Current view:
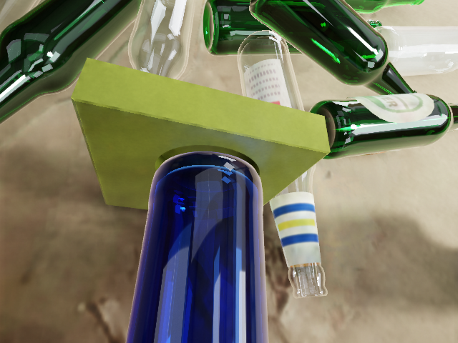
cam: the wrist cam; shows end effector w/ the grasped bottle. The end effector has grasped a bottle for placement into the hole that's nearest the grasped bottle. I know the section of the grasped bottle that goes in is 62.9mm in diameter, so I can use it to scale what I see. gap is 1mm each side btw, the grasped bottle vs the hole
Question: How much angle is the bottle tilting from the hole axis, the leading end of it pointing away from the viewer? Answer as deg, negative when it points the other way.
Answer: 1

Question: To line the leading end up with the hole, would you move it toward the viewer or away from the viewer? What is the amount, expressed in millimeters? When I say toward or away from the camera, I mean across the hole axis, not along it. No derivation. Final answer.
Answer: 8 mm away

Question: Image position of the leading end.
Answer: [208, 174]

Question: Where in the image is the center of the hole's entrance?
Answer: [207, 173]

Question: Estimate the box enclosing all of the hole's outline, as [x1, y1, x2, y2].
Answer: [155, 145, 259, 193]

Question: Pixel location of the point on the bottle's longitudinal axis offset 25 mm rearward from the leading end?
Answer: [206, 214]

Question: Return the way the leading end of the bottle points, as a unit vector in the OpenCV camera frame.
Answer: [0.02, -0.88, 0.47]

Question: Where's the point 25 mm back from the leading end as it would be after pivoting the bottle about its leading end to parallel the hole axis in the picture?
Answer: [205, 214]

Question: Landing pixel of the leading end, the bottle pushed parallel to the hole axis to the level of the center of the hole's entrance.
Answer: [209, 167]
